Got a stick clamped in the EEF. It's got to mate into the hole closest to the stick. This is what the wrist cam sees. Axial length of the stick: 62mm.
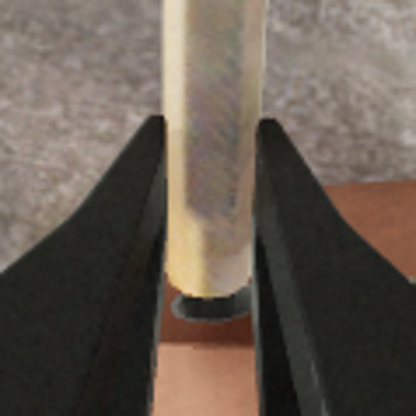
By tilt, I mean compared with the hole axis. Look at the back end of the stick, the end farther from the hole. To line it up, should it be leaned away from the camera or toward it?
Away
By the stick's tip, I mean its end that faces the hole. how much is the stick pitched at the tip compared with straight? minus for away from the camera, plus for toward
-18°
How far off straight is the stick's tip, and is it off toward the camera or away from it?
18°, away from the camera
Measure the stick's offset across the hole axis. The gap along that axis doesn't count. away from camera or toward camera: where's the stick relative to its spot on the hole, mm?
toward camera, 8.0 mm
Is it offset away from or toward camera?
Toward
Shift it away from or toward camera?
Away
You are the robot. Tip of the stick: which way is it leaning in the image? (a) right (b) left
b
